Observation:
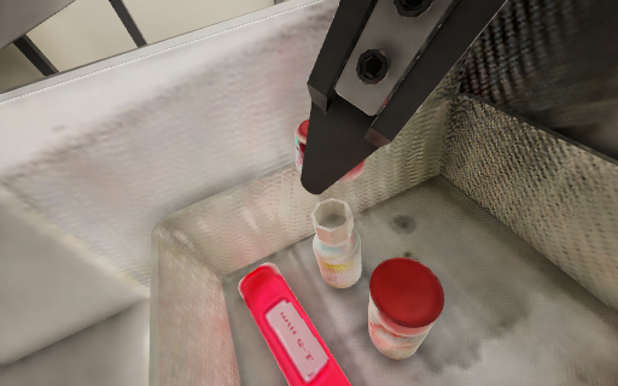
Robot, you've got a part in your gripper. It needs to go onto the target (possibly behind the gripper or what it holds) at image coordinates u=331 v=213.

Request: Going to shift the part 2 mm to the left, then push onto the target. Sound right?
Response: No. Tilt the part's rear end 11.5° to the left and 11.1° toward the viewer, pivoting on its leading end. Then make that move, and push it straight on.
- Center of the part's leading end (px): (329,165)
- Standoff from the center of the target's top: 28 mm
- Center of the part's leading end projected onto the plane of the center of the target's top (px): (336,214)
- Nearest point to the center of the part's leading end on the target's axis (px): (323,164)
